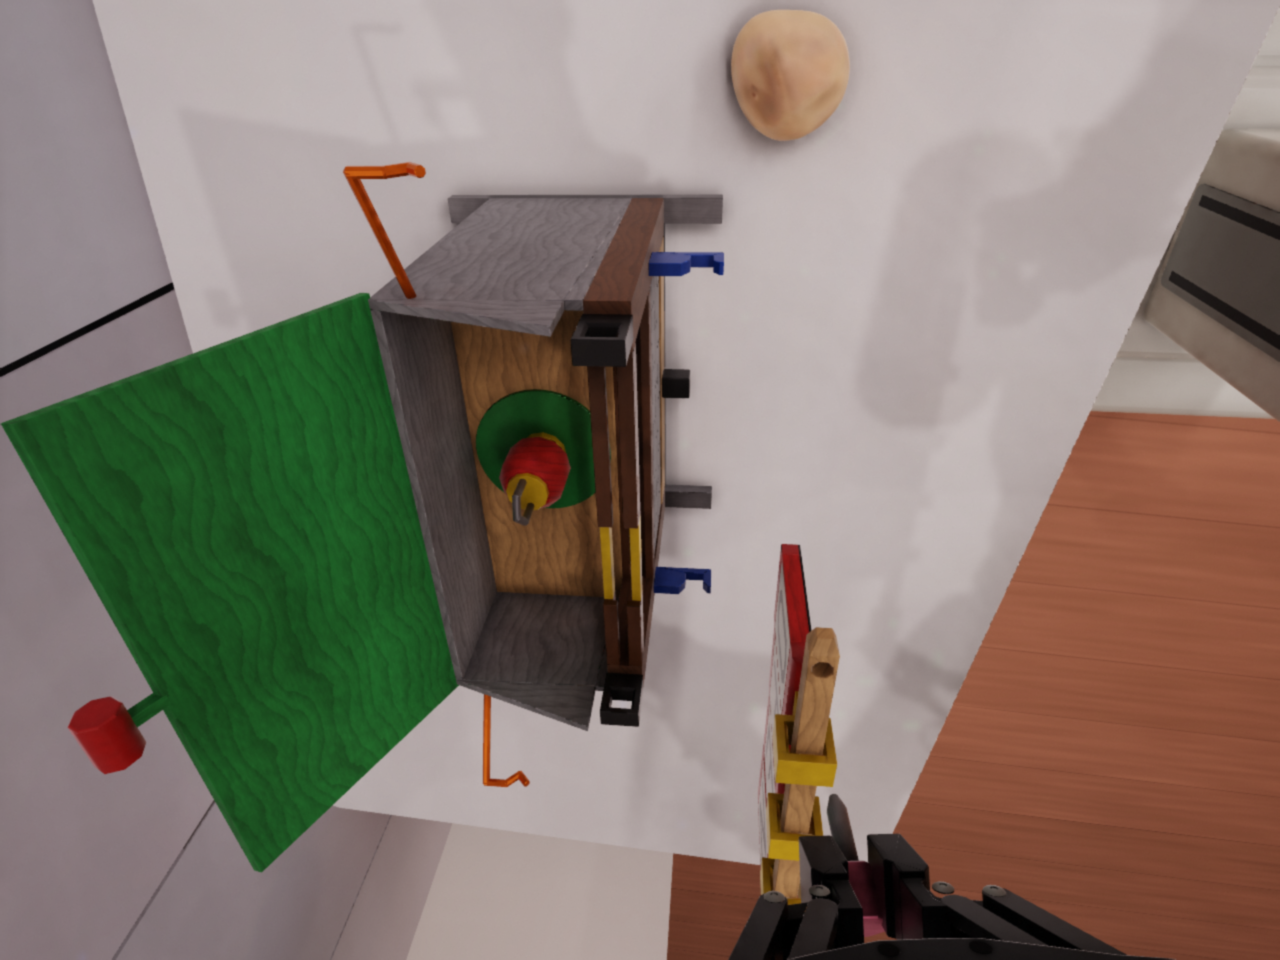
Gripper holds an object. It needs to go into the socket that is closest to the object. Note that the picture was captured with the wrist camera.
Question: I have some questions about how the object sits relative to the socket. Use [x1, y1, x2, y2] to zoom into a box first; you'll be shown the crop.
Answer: [670, 540, 1080, 950]
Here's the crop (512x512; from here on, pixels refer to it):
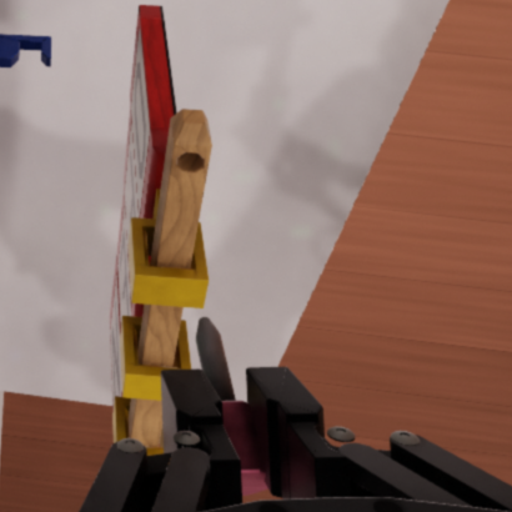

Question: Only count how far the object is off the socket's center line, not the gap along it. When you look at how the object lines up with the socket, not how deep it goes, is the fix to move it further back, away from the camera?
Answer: No

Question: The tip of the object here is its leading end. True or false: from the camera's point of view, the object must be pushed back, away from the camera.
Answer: False

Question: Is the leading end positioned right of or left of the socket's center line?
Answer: Left

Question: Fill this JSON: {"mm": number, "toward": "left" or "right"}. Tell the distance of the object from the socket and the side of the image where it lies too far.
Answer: {"mm": 1.8, "toward": "left"}

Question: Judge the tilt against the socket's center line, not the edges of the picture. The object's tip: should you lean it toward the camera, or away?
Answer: away

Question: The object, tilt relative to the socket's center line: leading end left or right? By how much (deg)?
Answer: 5° left

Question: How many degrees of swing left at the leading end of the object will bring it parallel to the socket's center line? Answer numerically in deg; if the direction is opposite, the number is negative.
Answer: -5
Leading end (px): (203, 318)
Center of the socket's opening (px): (190, 162)
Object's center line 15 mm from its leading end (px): (219, 391)
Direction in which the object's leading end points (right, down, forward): [-0.02, -0.66, 0.75]
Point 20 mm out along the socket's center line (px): (200, 230)
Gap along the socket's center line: 35.3 mm
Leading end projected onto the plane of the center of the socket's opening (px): (186, 189)
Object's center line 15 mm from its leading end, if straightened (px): (213, 385)
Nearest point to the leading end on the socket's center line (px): (208, 291)
